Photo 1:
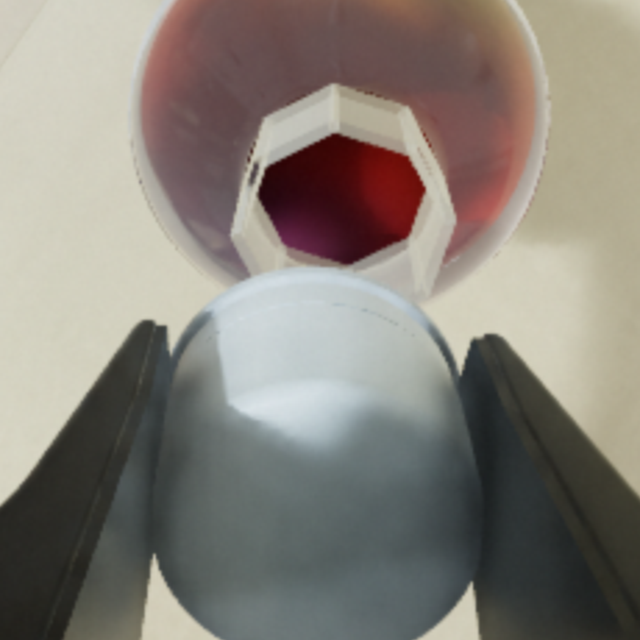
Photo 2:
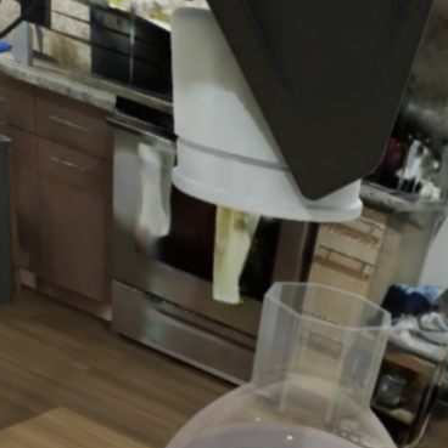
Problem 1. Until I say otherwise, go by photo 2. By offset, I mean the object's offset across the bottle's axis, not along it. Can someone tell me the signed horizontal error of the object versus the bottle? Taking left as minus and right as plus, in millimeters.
-14.5 mm

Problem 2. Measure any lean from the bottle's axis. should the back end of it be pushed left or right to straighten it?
right

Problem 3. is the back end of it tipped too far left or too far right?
left

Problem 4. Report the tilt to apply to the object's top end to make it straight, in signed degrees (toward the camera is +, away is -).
-2°

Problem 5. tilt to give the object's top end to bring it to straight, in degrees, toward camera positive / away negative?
-2°

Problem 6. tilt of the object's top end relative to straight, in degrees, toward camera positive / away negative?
+2°
